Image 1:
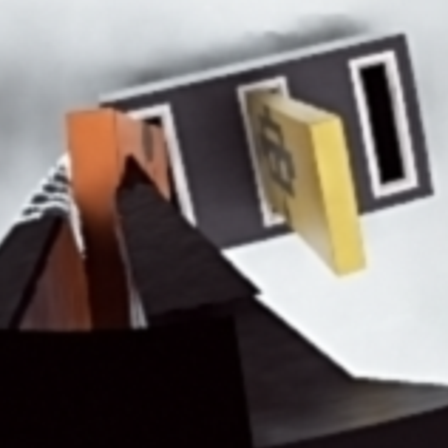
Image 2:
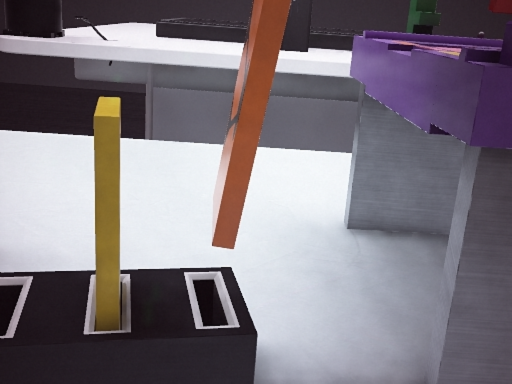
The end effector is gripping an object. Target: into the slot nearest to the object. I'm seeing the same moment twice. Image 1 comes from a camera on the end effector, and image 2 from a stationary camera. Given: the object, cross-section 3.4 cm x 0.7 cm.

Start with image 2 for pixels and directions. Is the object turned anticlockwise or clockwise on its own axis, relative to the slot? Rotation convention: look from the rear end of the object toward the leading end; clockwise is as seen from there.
clockwise
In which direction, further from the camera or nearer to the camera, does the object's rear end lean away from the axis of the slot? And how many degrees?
9 deg nearer
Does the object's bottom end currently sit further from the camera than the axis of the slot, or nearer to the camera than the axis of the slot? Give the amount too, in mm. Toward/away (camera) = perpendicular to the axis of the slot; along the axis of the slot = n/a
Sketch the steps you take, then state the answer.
Leading end at (222, 221), slot at (209, 297)
Gap along the axis ≈ 28.9 mm
Pushed straight in, it lands at (218, 299)
Its miss has a component of 1.5 px nearer to the camera
Scale that way ≈ 1.35 px/mm
Offset = 1.5 / 1.35 = 1.1 mm
So: 1.1 mm nearer
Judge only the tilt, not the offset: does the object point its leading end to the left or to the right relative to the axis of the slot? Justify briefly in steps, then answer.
Leading end at (222, 221)
50 mm back along its center line: (253, 76)
If it were straight, that would be at (231, 69)
The difference has a component of 22.4 px to the right
At about 3.31 px/mm, that's 22.4 / 3.31 = 6.8 mm
Its rear end leans asin(6.8 / 50) = 8° that way, so its leading end points to the left
So: left
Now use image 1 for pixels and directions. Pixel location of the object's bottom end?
(155, 197)
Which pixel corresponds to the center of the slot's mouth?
(160, 179)
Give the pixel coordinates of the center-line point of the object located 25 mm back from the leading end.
(145, 203)
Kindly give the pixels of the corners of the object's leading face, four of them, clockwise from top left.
(135, 130), (163, 128), (174, 263), (147, 265)
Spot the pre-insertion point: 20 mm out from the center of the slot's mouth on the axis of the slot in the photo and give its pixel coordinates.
(165, 193)
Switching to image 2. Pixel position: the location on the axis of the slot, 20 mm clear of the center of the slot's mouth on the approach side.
(212, 244)
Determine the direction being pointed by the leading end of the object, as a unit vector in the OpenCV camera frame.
[-0.21, 0.88, 0.43]
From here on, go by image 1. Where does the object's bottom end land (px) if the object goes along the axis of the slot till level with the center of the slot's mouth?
(149, 176)
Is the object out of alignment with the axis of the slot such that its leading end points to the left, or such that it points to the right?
right
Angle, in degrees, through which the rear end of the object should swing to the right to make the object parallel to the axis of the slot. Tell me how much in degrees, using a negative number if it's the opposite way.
+8
